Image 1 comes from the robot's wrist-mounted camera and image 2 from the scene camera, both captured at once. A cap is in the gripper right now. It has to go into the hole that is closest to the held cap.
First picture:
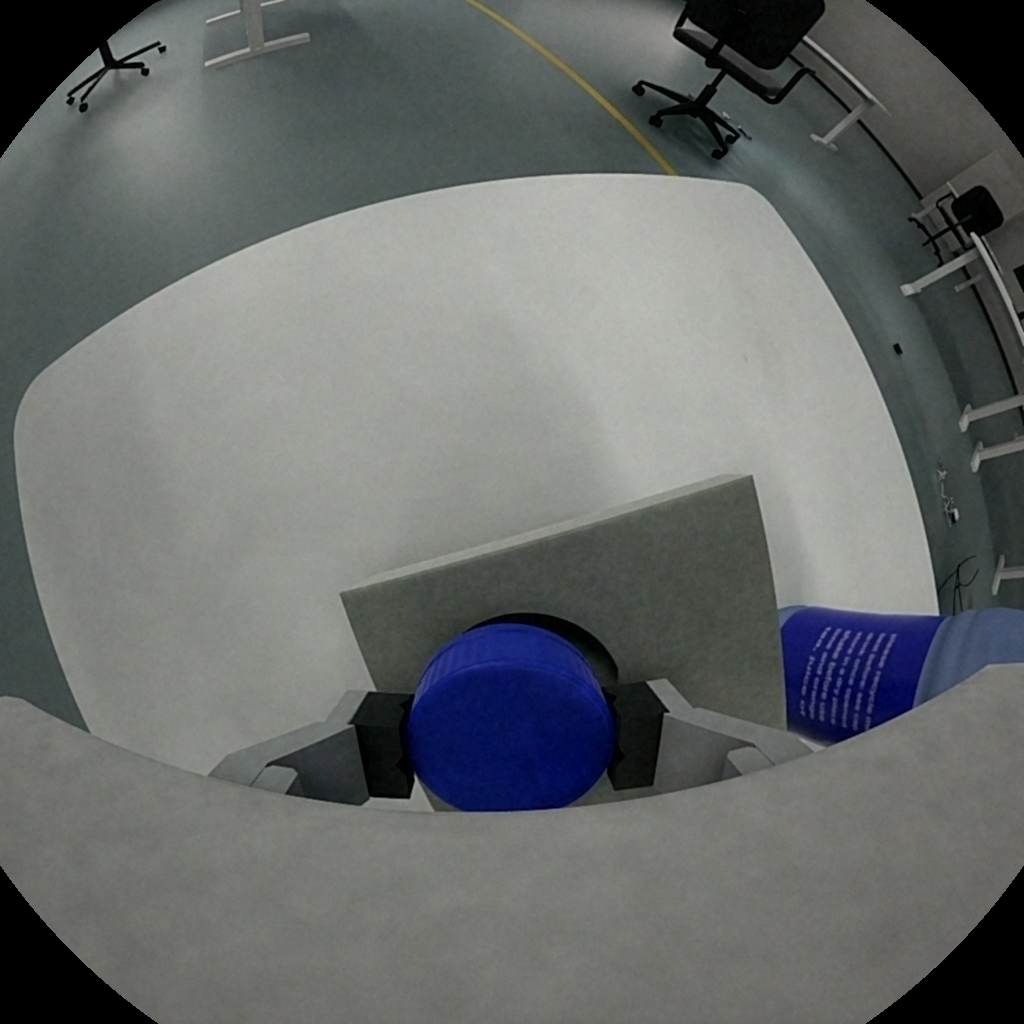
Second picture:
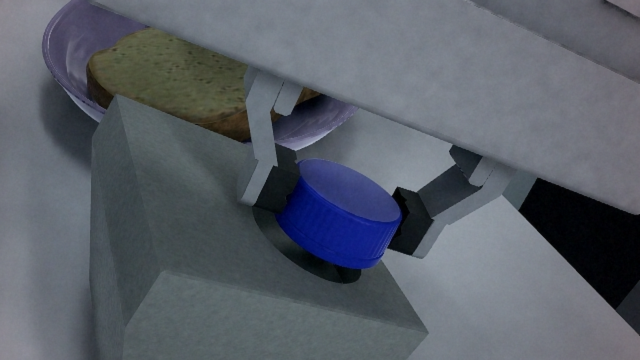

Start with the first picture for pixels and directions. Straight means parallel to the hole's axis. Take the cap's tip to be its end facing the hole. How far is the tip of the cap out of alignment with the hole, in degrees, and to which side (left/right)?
8 degrees, left
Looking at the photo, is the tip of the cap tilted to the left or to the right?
To the left.
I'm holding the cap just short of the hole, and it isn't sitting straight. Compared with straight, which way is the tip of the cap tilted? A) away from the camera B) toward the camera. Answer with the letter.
A
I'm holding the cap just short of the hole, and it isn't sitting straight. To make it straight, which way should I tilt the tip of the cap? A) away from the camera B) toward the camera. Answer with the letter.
B
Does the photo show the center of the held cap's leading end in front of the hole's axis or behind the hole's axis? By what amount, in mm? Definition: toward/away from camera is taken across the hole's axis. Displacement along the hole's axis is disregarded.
1.2 mm in front
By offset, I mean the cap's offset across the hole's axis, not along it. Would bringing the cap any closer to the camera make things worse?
Yes
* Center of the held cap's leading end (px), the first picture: (508, 706)
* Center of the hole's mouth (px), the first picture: (527, 700)
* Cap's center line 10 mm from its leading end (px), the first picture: (509, 730)
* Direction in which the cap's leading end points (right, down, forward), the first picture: [-0.03, -0.08, 1.00]
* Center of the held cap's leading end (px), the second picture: (327, 231)
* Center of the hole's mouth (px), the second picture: (308, 237)
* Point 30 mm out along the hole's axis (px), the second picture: (357, 170)
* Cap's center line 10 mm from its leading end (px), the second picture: (340, 208)
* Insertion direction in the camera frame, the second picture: [-0.55, 0.77, 0.32]
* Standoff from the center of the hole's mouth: 6.2 mm
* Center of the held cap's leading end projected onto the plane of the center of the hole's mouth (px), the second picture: (317, 245)
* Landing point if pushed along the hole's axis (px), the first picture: (511, 692)
